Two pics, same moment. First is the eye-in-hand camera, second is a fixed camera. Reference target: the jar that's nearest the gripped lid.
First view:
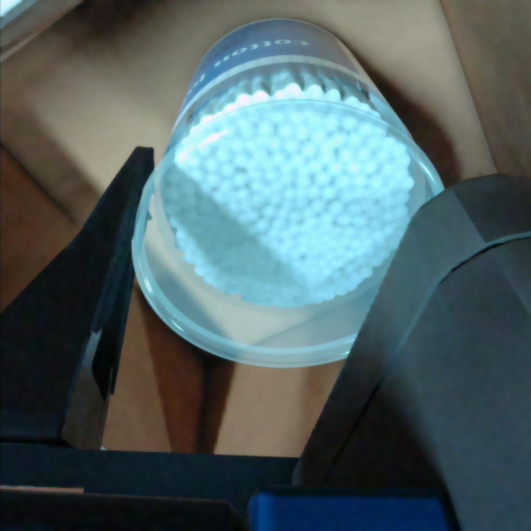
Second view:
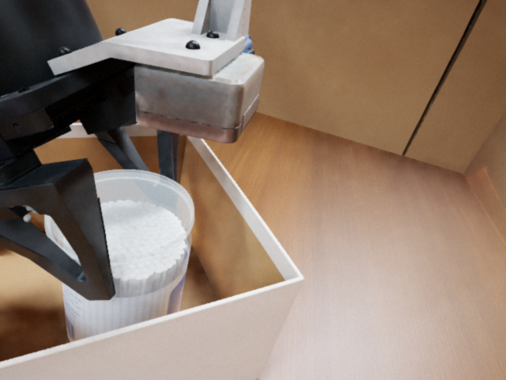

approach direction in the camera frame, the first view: [-0.02, -0.58, 0.82]
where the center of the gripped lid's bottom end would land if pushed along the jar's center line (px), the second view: (123, 233)
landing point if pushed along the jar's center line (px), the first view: (287, 222)
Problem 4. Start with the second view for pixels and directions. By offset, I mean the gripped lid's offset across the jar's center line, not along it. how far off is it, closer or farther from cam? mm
farther, 1.4 mm
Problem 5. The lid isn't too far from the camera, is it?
Yes, it is.
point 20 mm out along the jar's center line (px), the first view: (294, 251)
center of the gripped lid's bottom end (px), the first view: (291, 250)
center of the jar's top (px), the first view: (289, 212)
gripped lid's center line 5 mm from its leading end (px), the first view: (292, 263)
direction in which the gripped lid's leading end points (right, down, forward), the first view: [-0.03, -0.63, 0.77]
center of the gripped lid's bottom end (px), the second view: (124, 214)
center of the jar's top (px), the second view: (128, 235)
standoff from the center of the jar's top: 14.6 mm
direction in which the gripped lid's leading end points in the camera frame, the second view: [-0.15, 0.82, 0.56]
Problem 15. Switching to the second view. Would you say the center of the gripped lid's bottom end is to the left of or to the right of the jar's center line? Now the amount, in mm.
left, 3.1 mm
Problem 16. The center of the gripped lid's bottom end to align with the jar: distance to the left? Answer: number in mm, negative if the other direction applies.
-3.1
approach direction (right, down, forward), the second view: [-0.22, 0.81, 0.55]
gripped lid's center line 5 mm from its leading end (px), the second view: (123, 207)
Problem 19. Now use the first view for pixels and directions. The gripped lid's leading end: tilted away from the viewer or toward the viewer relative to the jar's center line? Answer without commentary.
toward
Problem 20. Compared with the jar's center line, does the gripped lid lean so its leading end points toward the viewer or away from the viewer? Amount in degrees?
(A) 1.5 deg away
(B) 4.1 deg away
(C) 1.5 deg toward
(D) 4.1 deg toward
D
